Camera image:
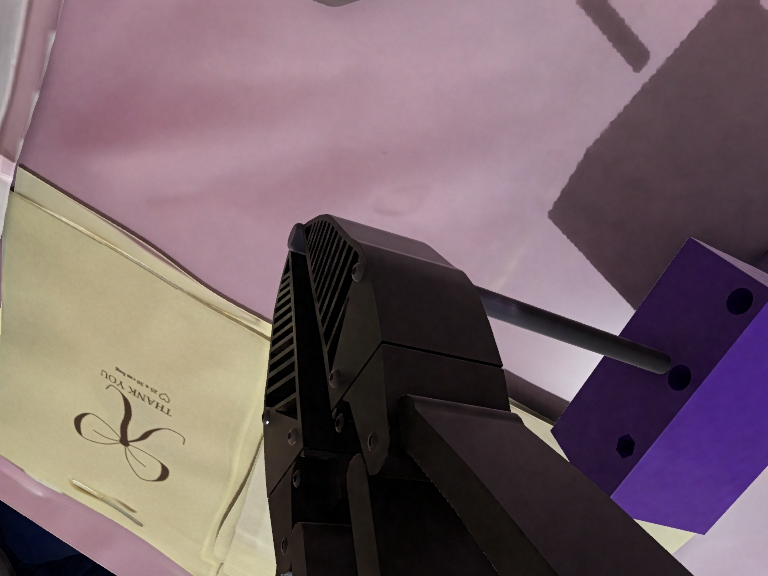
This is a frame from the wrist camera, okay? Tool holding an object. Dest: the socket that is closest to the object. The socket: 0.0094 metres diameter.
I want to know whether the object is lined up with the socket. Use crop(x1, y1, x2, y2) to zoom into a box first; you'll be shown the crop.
crop(600, 310, 730, 440)
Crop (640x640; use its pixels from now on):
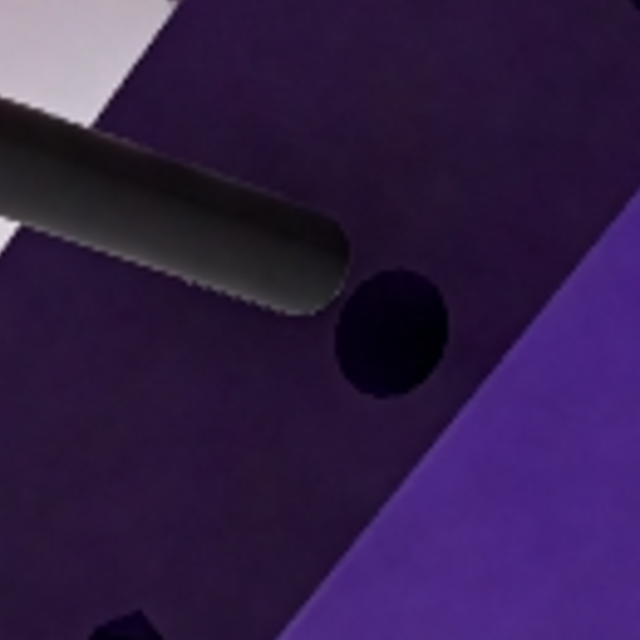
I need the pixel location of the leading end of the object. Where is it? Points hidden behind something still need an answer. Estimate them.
[311, 264]
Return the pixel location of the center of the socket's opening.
[390, 333]
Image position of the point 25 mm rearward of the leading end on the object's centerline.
[53, 175]
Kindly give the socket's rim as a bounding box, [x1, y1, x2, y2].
[335, 269, 447, 397]
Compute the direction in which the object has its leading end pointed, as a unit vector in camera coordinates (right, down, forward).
[0.88, 0.29, 0.37]
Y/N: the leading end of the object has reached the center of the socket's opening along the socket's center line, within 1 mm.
no
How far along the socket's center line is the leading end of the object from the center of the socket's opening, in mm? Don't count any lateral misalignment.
5.8 mm
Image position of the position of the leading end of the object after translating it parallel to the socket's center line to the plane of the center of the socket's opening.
[369, 285]
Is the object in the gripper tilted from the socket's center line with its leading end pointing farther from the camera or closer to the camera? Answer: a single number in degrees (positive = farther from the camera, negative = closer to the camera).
0.4
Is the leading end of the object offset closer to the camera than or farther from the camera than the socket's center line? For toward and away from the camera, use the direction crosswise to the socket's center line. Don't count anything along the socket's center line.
farther
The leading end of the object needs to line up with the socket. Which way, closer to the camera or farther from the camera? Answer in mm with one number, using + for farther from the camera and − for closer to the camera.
-3.2
